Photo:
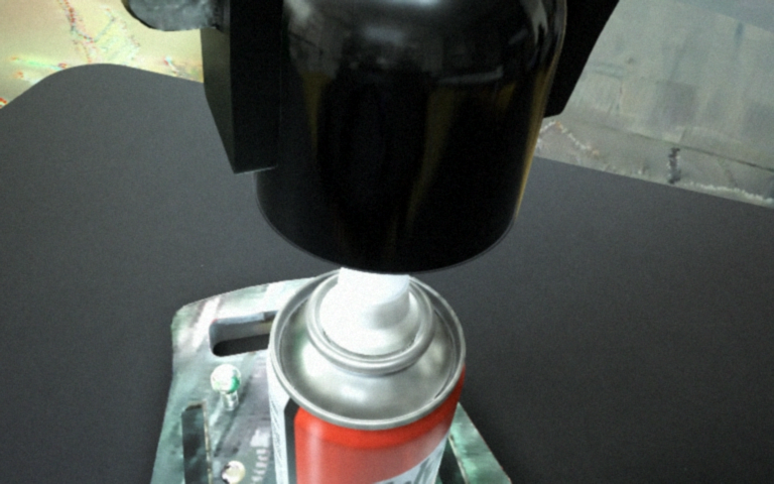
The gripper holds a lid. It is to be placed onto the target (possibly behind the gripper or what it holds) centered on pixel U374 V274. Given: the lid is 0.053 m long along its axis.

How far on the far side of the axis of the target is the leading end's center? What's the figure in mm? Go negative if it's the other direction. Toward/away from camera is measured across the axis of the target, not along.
-0.3

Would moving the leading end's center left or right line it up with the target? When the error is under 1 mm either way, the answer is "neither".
neither

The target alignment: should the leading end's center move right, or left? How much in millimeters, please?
left, 0.7 mm

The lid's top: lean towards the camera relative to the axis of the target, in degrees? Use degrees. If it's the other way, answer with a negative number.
-2

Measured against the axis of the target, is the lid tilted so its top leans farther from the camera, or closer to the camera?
farther
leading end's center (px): (387, 182)
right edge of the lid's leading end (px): (518, 195)
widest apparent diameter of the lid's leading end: 267 px
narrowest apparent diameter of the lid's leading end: 159 px
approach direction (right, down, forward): [-0.08, 0.72, 0.69]
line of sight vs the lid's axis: 54 deg
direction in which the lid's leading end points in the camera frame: [-0.08, 0.74, 0.67]
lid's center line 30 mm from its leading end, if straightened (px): (402, 41)
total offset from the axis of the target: 0.7 mm
